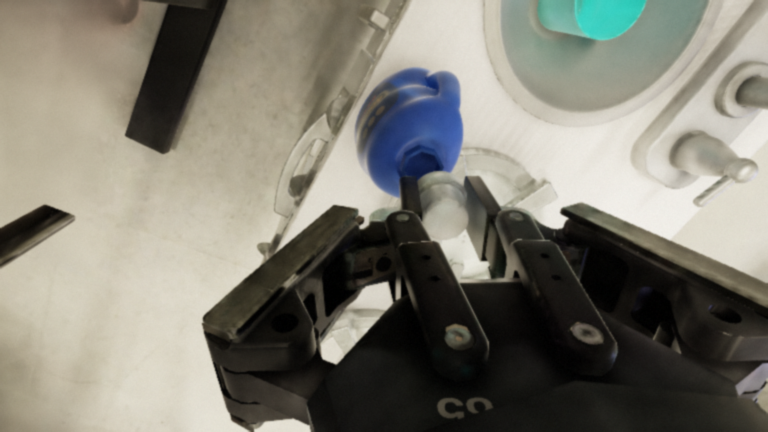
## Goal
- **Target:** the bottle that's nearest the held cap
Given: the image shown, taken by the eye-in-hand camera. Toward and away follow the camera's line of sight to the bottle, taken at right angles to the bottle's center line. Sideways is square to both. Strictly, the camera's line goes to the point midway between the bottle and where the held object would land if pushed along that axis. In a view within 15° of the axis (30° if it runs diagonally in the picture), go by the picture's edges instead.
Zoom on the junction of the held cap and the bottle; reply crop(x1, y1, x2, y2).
crop(410, 110, 550, 250)
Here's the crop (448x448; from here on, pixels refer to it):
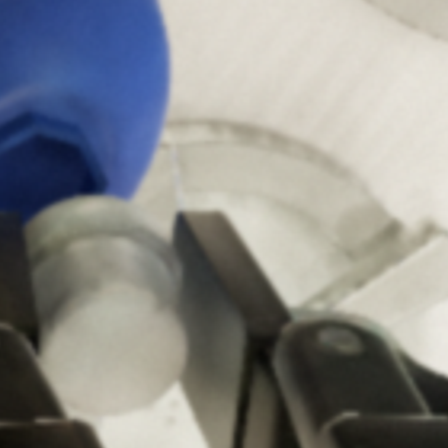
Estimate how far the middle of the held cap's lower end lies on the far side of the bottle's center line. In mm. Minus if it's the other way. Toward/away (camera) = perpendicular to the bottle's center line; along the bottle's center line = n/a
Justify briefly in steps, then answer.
Leading end at x=88, y=270, bottle at x=40, y=191
Gap along the axis ≈ 4.6 mm
Pushed straight on, it lands at x=82, y=258
Its miss has a component of 79.5 px away from the camera
Scale that way ≈ 6.31 px/mm
Offset = 79.5 / 6.31 = 12.6 mm
Answer: 12.6
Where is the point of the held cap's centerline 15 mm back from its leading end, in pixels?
x=104, y=324
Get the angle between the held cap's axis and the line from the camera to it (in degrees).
30
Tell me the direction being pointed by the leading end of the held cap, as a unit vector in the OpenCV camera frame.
[-0.02, -0.52, 0.85]
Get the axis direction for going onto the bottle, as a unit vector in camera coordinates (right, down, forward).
[-0.09, -0.44, 0.89]
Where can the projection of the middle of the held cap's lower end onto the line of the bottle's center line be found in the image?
x=45, y=201
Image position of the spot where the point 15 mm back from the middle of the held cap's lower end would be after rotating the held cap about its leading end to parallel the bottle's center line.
x=112, y=314
